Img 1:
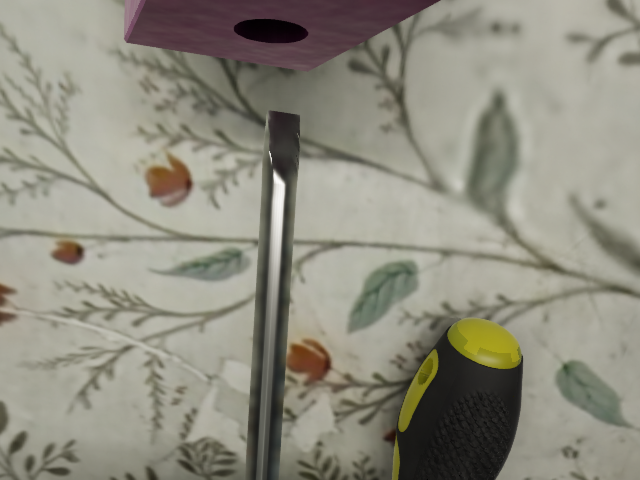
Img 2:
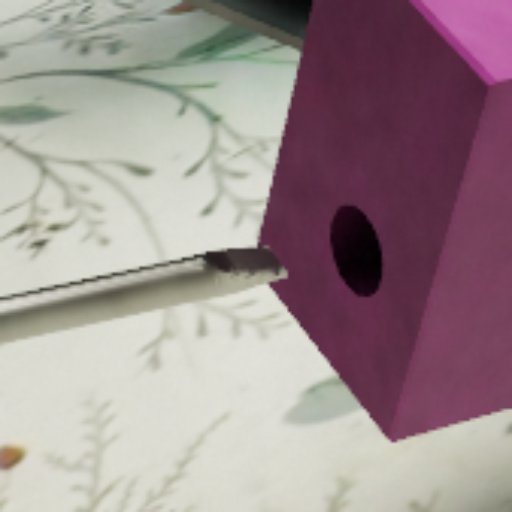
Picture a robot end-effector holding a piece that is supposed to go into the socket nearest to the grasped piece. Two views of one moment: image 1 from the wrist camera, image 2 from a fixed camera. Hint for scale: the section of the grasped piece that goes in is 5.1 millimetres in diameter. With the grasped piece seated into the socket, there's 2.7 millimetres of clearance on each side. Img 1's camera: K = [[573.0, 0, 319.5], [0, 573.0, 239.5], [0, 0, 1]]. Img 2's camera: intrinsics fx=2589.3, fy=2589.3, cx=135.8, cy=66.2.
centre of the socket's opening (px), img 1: (271, 31)
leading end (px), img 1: (283, 112)
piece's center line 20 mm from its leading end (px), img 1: (275, 257)
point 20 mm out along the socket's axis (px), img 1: (266, 174)
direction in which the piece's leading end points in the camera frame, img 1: [0.06, -1.00, -0.02]
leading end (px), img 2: (276, 261)
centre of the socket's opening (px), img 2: (356, 250)
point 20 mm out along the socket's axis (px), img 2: (199, 289)
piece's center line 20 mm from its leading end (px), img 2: (110, 297)
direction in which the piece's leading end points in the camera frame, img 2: [0.89, -0.15, 0.43]
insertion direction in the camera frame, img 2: [0.88, -0.17, 0.45]
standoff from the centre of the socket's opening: 12 mm
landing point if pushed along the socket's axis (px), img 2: (367, 239)
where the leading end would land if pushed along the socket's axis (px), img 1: (286, 27)
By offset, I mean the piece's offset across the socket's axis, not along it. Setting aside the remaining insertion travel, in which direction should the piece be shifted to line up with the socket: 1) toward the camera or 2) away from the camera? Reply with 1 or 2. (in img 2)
2
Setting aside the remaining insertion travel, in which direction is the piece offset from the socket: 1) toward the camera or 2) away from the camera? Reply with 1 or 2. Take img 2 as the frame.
1
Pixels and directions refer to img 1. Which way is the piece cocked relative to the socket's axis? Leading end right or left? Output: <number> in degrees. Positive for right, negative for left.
1
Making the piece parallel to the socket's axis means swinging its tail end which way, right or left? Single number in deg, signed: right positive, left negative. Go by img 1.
1
